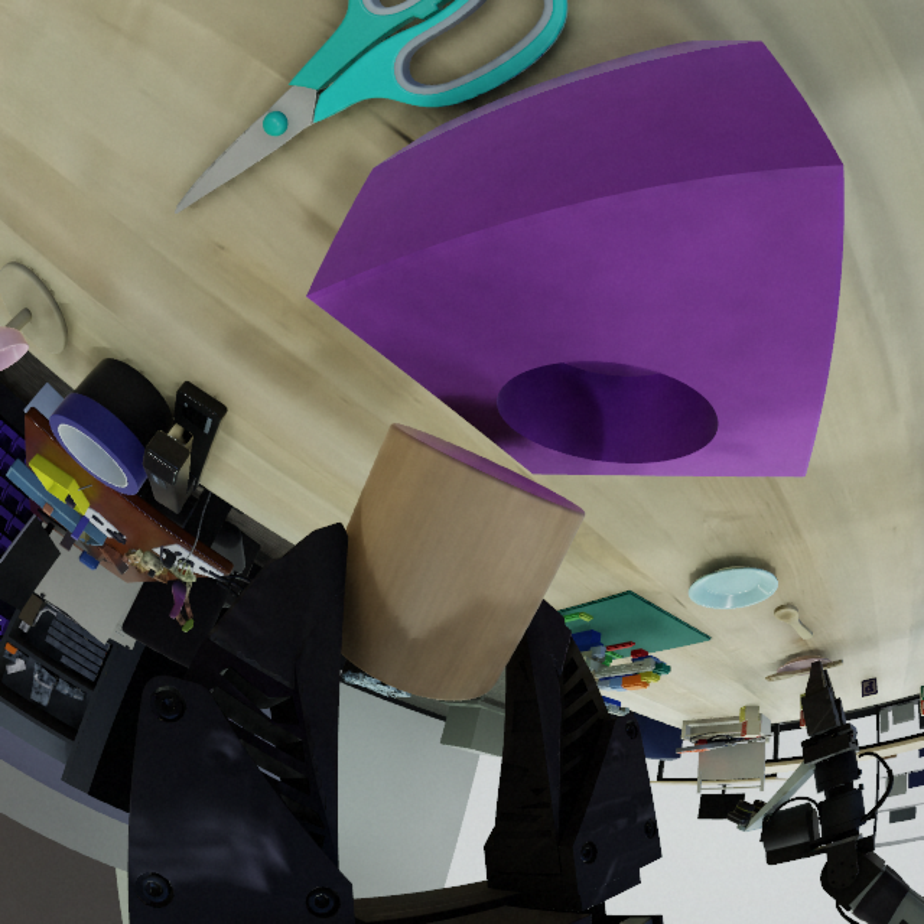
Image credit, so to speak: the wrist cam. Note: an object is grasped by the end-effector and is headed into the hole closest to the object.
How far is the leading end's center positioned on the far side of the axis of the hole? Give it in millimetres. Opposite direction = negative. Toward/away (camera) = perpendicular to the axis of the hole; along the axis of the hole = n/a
6
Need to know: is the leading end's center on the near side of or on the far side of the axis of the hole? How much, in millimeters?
Far side, 6 mm
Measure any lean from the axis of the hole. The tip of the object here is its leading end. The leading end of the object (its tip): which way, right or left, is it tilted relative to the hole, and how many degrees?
Right, 15°
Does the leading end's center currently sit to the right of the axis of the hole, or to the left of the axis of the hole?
Left
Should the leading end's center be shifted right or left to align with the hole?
Right
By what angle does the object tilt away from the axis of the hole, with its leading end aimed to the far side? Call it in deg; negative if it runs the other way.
-19
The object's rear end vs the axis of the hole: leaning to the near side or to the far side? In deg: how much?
Far side, 19°
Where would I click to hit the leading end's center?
(489, 465)
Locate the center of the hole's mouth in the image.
(606, 422)
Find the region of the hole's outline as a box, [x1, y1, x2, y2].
[496, 361, 717, 463]
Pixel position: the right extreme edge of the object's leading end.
(586, 511)
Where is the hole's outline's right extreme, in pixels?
(710, 442)
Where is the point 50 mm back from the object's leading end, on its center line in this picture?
(417, 619)
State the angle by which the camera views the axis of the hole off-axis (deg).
65°
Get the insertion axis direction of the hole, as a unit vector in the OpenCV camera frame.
[0.22, -0.93, 0.30]
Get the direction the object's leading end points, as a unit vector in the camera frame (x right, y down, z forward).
[0.42, -0.91, -0.08]
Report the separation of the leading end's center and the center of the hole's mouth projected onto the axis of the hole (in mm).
16 mm
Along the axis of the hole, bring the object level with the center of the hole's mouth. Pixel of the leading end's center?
(500, 414)
